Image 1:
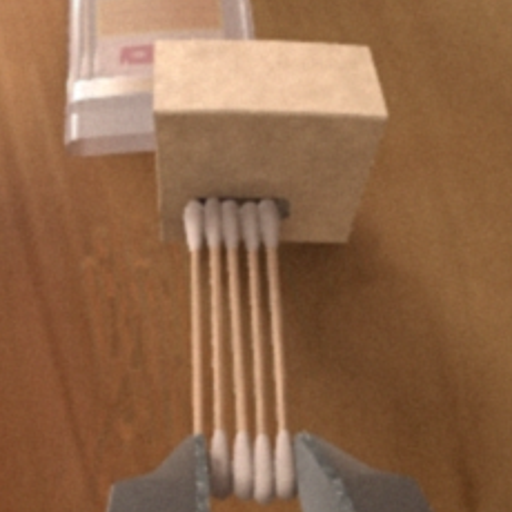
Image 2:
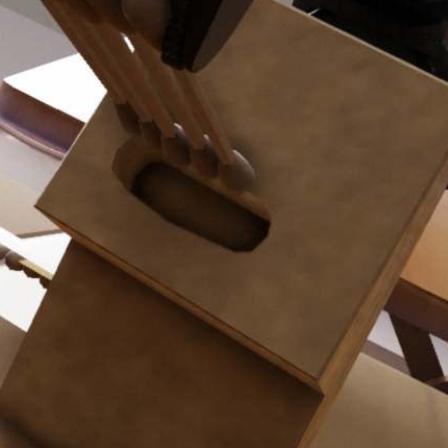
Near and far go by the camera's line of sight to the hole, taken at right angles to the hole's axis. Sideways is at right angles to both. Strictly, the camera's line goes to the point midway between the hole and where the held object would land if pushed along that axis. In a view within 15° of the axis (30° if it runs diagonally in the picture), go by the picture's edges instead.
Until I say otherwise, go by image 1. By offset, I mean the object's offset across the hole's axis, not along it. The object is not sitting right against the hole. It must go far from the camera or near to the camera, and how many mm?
Far from the camera, by 5 mm.
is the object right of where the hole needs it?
no
